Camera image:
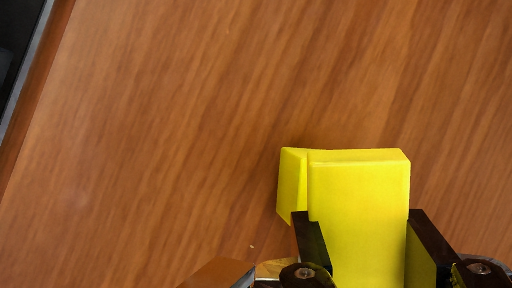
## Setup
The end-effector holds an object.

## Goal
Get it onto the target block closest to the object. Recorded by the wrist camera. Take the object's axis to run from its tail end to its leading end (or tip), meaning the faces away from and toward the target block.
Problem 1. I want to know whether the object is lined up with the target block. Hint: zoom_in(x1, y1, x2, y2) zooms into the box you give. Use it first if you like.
zoom_in(230, 58, 460, 288)
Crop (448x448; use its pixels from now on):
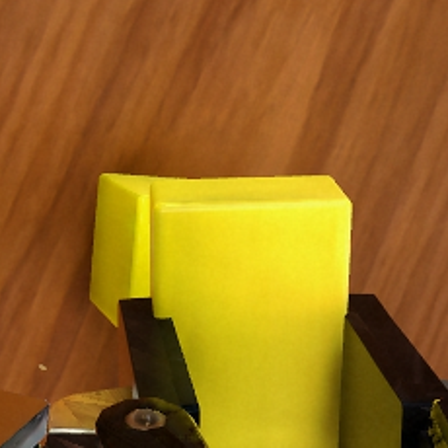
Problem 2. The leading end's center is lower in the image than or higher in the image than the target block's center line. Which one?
lower
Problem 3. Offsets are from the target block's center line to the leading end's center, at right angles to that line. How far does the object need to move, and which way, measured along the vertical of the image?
5 mm toward the top
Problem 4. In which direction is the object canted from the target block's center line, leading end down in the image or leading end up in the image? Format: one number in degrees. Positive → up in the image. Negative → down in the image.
5.7
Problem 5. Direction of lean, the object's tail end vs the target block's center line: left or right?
left
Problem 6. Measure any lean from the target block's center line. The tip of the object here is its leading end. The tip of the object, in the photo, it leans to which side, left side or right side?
right
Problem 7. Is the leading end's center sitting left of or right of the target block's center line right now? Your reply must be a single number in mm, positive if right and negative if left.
-7
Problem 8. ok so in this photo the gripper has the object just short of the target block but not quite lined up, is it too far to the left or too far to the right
too far to the left
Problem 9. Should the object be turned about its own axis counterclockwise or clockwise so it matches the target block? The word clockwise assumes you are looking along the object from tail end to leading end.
clockwise
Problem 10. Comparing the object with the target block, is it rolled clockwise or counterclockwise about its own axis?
counterclockwise
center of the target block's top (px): [201, 271]
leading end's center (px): [237, 354]
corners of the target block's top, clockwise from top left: [139, 193], [278, 202], [261, 346], [123, 342]
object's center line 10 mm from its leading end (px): [248, 380]
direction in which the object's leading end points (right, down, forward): [-0.01, -0.24, 0.97]
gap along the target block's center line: 36 mm
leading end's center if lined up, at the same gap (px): [277, 322]
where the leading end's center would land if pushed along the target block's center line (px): [168, 297]
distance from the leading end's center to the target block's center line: 8 mm
